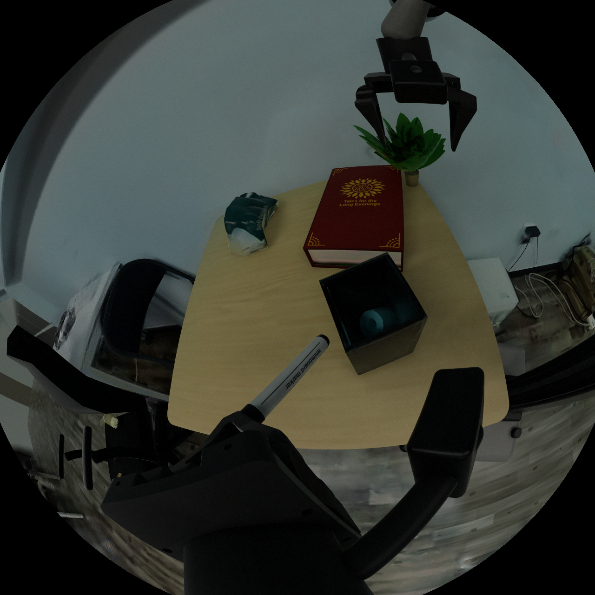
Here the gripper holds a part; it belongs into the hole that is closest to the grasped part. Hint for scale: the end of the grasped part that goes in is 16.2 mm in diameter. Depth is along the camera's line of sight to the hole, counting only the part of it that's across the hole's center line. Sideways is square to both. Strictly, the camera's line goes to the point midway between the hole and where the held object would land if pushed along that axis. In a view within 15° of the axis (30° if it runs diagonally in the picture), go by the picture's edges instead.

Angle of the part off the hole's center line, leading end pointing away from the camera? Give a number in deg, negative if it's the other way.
8
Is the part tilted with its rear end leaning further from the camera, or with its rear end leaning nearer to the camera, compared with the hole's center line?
nearer
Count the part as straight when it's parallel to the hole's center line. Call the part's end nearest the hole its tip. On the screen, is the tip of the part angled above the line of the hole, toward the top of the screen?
Yes
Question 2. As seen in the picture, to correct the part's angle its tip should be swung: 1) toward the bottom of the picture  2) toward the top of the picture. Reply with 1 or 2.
1
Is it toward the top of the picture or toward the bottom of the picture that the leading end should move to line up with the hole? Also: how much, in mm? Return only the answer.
1.0 mm down
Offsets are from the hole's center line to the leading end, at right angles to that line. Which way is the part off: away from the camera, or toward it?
toward
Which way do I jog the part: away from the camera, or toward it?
away
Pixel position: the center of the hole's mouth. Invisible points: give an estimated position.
x=371, y=324
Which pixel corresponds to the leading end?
x=323, y=339
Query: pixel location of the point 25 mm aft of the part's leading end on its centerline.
x=311, y=353
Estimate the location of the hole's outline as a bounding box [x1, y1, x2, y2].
[365, 318, 376, 331]
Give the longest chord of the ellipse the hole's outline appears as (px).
13
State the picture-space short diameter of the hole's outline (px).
11
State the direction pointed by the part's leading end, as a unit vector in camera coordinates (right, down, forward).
[0.55, -0.39, 0.74]
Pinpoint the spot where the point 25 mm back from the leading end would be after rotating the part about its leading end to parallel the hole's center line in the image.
x=304, y=345
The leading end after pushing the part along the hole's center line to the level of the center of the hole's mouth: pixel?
x=372, y=323
